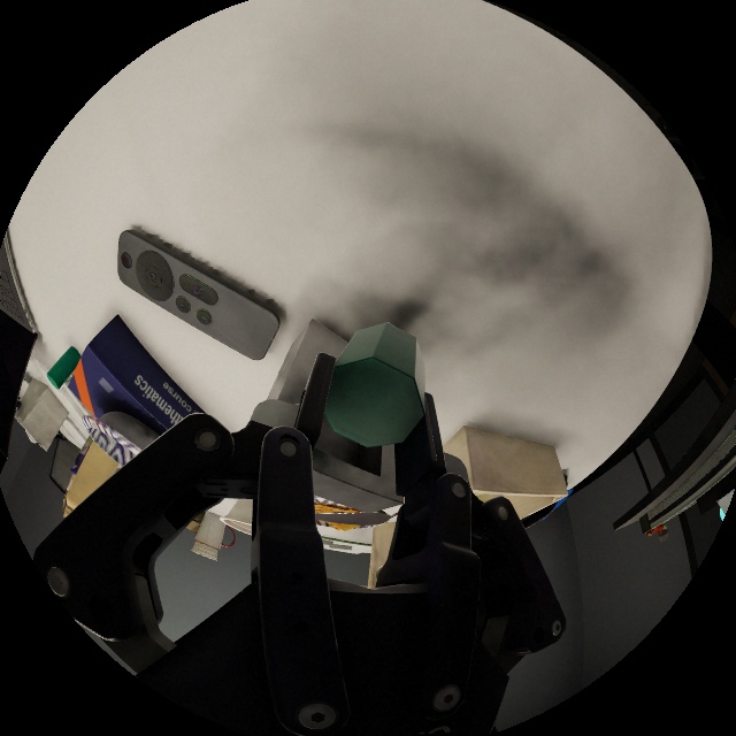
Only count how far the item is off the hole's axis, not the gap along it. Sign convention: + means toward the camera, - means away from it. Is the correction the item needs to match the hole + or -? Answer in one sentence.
The correction is -.
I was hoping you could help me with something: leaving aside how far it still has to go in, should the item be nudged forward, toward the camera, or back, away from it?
back
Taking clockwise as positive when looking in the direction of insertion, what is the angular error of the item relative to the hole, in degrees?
14°
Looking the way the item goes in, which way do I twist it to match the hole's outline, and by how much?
Counterclockwise, 14°
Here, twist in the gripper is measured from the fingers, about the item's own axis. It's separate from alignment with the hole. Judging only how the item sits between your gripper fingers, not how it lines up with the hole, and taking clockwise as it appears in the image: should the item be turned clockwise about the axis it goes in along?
No
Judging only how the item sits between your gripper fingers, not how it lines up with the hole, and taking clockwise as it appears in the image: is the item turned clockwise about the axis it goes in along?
Yes
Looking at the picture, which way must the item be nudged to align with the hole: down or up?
Down
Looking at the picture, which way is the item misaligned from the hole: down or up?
Up
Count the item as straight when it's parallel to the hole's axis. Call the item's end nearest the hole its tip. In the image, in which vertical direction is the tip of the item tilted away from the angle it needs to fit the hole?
Down
